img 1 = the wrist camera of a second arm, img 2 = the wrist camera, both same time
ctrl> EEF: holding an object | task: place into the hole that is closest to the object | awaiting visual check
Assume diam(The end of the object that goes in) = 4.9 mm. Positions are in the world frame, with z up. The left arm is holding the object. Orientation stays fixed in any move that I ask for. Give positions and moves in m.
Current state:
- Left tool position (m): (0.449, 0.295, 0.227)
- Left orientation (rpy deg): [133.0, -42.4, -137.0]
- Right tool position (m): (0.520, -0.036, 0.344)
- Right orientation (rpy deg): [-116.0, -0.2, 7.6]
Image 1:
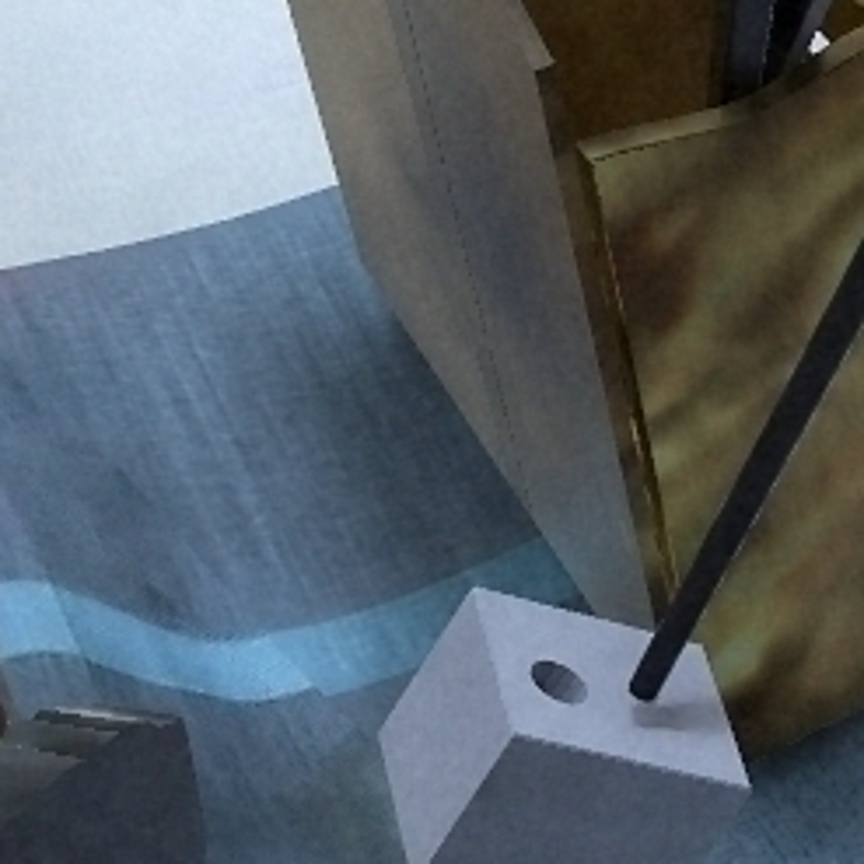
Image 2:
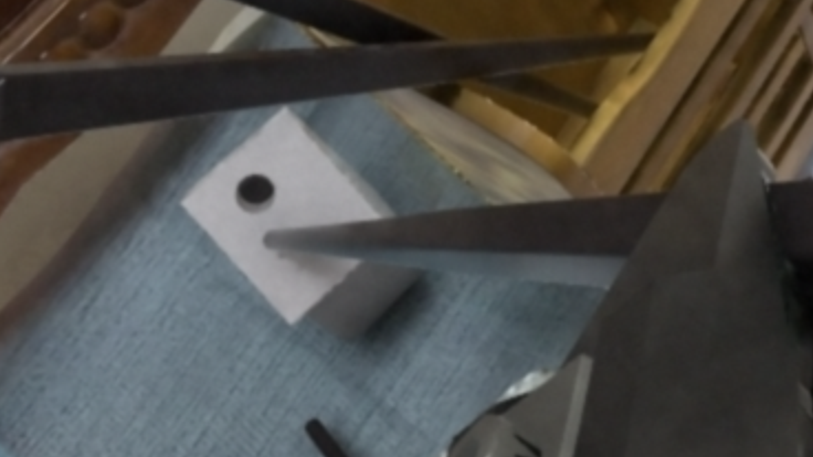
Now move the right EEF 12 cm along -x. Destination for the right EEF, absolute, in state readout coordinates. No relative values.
(0.400, -0.036, 0.344)
